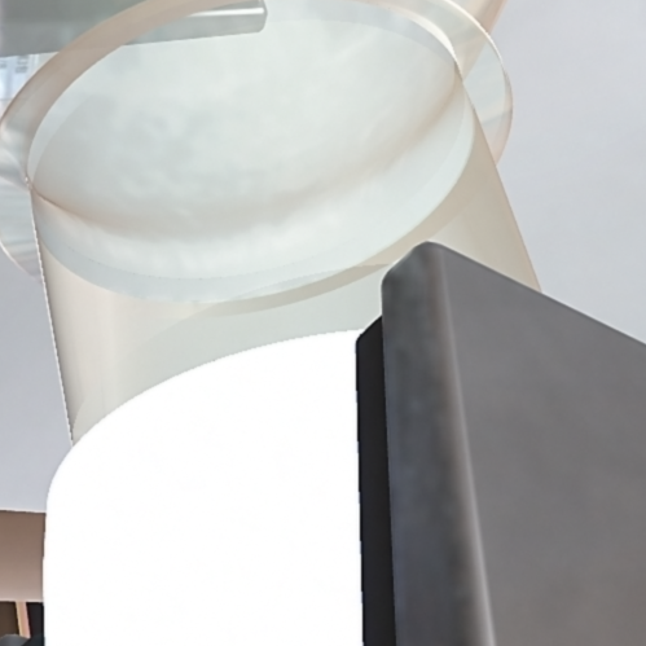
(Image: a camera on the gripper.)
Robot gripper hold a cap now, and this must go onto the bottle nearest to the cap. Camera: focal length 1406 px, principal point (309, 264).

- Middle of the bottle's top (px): (318, 404)
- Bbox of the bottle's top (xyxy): [72, 264, 555, 513]
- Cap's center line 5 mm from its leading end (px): (353, 567)
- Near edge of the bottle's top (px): (285, 281)
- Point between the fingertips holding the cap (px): (368, 567)
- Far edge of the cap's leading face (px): (370, 609)
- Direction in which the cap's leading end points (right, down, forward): [-0.13, -0.79, 0.60]

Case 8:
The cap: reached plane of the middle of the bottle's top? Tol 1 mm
No
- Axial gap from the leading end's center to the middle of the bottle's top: 6.7 mm
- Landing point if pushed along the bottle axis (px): (317, 404)

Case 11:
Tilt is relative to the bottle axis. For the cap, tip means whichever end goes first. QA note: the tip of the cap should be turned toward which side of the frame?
Left

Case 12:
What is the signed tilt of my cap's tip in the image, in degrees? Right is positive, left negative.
5.2°

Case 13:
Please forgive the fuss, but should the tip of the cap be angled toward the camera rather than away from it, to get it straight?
Yes

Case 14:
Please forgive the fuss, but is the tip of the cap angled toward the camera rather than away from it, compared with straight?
No
